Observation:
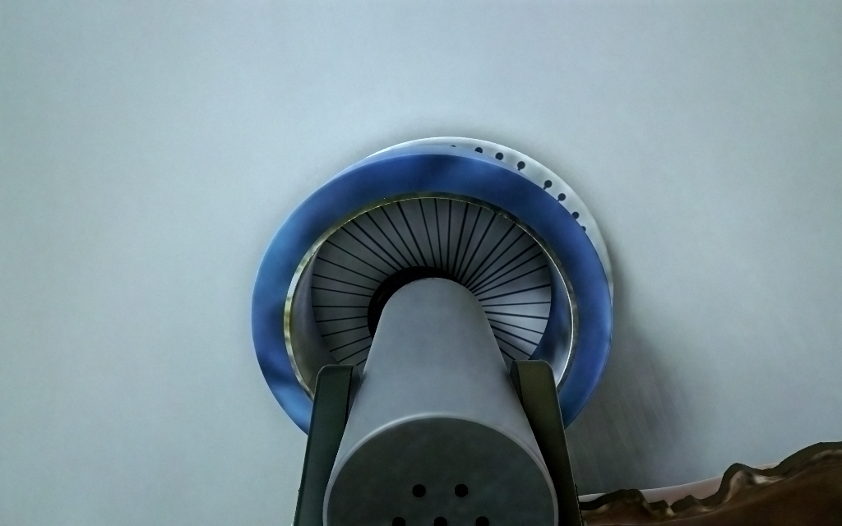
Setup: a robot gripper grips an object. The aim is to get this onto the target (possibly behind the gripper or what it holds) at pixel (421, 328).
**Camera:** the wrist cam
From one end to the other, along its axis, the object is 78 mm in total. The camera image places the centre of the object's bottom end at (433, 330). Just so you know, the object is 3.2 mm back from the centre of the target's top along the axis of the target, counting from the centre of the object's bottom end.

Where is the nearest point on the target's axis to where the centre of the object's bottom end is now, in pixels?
(420, 333)

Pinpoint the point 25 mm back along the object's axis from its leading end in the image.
(434, 364)

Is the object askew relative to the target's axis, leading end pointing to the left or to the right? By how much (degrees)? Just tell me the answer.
0 degrees

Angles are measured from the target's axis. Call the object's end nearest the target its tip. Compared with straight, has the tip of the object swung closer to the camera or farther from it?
farther

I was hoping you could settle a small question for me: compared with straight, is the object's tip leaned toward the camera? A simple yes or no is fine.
No

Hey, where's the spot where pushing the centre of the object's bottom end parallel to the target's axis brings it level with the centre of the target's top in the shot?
(433, 325)

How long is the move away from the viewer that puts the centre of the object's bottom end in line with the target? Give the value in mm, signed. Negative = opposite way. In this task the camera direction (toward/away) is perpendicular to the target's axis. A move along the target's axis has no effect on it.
1.1

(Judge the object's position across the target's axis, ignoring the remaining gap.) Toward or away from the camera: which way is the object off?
Toward the camera
